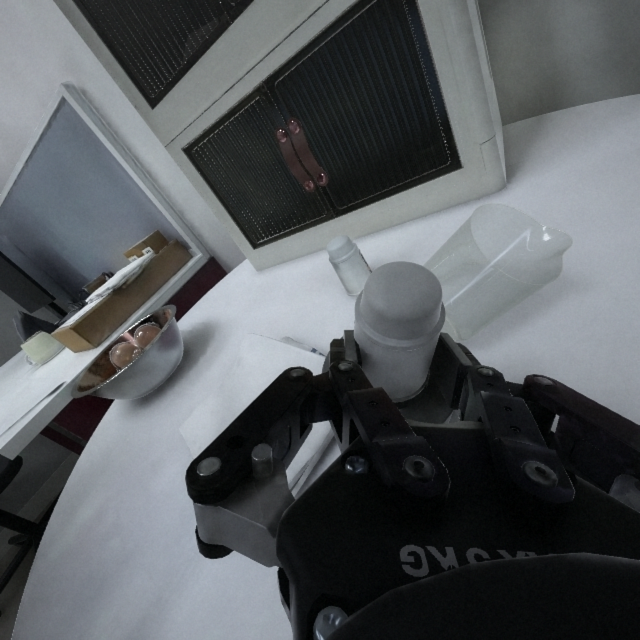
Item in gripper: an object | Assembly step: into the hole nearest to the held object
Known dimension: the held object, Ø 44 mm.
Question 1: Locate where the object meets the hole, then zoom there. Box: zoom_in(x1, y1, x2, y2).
zoom_in(300, 220, 540, 460)
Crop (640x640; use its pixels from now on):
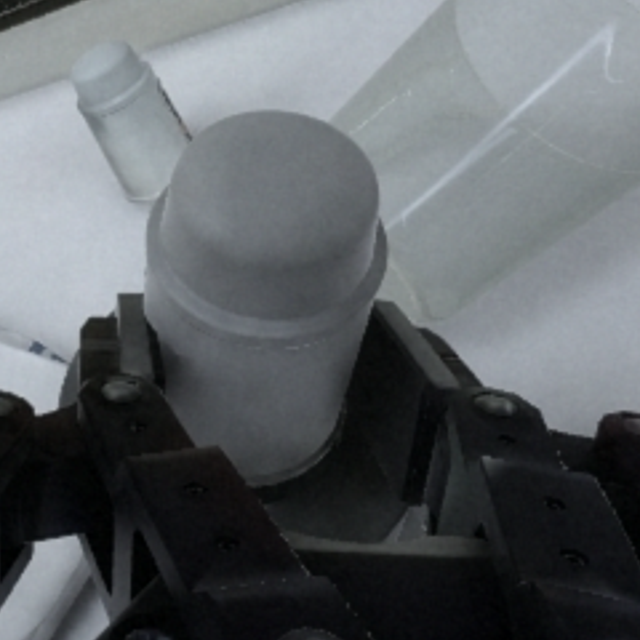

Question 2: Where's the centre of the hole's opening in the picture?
[233, 408]

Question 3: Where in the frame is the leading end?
[236, 389]

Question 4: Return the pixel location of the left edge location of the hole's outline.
[130, 401]

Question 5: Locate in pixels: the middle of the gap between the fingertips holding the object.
[242, 341]

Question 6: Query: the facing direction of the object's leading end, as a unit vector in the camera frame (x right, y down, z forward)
[0.09, 0.57, 0.82]

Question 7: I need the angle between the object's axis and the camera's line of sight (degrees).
27°

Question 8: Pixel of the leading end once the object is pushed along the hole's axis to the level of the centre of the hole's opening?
[236, 404]

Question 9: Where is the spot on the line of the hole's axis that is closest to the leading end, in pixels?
[234, 393]

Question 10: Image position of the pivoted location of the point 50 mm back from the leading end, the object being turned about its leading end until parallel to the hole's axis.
[241, 230]

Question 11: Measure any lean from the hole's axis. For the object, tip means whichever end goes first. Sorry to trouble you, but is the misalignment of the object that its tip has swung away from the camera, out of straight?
Yes

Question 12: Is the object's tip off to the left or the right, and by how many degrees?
The left, 4°

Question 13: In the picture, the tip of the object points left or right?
left

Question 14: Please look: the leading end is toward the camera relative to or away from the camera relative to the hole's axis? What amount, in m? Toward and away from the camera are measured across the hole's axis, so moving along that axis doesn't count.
Away, 0.0010 m

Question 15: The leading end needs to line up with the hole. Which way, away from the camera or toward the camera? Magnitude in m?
Toward, 0.0010 m
